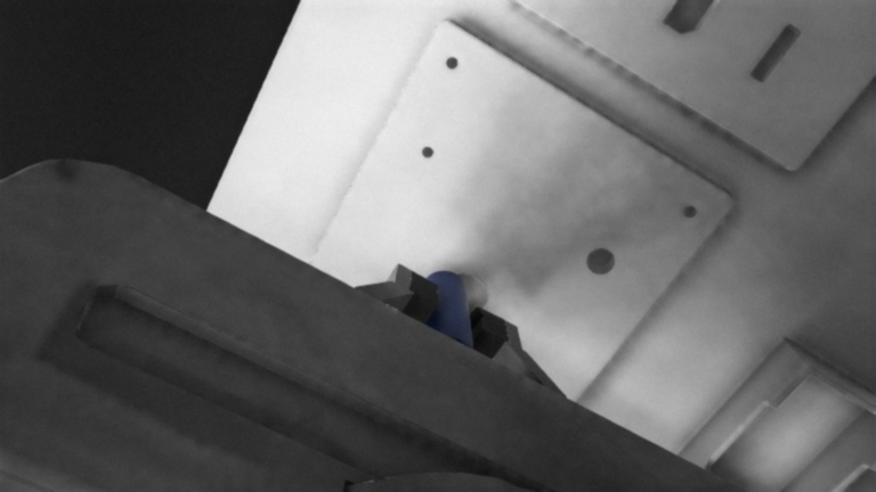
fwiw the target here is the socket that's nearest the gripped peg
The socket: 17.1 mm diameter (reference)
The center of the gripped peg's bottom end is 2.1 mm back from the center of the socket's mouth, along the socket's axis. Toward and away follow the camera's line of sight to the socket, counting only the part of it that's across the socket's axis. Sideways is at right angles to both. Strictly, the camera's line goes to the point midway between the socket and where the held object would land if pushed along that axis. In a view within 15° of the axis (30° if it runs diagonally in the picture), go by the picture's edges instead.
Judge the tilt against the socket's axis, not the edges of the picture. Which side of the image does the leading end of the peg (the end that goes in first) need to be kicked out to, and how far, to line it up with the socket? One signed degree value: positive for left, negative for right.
-13°
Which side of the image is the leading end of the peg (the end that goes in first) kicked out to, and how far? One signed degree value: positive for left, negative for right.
13°
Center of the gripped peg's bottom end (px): (443, 291)
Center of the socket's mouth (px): (463, 296)
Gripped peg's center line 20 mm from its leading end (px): (444, 316)
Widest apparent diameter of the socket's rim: 48 px
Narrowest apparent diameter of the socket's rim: 44 px
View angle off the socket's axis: 22°
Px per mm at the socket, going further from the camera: 2.6
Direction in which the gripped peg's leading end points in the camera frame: [0.00, -0.34, 0.94]
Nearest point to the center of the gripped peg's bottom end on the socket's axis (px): (463, 298)
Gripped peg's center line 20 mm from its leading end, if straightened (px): (431, 311)
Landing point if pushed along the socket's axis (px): (444, 289)
